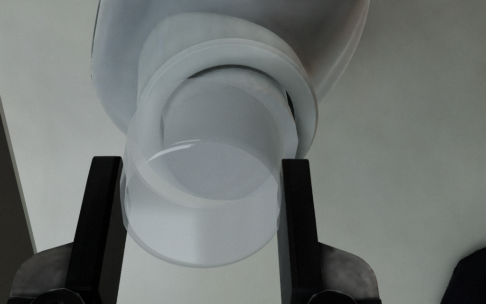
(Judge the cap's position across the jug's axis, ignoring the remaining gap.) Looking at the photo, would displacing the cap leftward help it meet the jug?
No
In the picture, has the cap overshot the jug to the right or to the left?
It has overshot to the left.
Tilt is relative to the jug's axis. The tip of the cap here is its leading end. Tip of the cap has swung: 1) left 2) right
2
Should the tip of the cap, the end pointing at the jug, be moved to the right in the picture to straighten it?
No
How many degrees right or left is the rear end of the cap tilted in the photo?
4° left.
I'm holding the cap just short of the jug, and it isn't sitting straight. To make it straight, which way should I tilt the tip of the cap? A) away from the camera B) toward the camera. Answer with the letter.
A
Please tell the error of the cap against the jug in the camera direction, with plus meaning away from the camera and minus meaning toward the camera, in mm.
-3 mm
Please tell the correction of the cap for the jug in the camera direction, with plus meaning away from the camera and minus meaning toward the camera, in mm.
+3 mm
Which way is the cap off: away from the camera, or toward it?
toward
